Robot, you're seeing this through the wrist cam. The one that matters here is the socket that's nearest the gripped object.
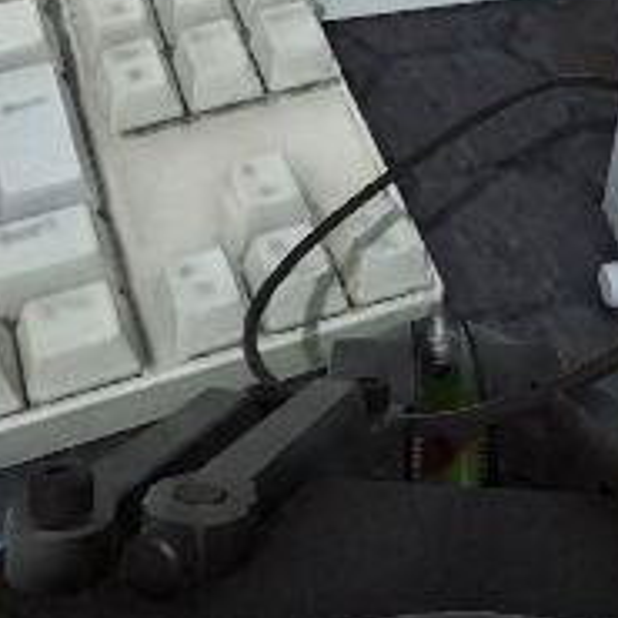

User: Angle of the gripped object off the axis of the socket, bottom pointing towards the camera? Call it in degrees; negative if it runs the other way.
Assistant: 5
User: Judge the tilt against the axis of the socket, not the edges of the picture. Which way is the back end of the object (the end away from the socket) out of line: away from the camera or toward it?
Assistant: Away from the camera
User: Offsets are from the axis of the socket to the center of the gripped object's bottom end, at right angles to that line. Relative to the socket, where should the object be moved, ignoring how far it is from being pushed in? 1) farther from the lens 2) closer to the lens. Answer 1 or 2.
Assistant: 2
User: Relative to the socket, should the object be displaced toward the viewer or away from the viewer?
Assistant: Toward the viewer
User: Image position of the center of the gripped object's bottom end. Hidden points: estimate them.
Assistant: [436, 357]
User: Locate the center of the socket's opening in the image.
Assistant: [418, 436]
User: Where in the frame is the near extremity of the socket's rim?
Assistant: [415, 474]
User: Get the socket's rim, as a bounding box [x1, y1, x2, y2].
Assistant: [378, 400, 458, 474]
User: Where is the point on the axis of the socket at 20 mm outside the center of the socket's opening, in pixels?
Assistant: [422, 373]
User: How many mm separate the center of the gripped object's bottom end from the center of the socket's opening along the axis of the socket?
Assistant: 12.1 mm
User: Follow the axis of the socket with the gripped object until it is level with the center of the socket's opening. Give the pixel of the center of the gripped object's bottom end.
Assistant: [434, 395]
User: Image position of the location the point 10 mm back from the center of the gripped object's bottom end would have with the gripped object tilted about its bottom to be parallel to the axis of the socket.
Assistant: [439, 324]
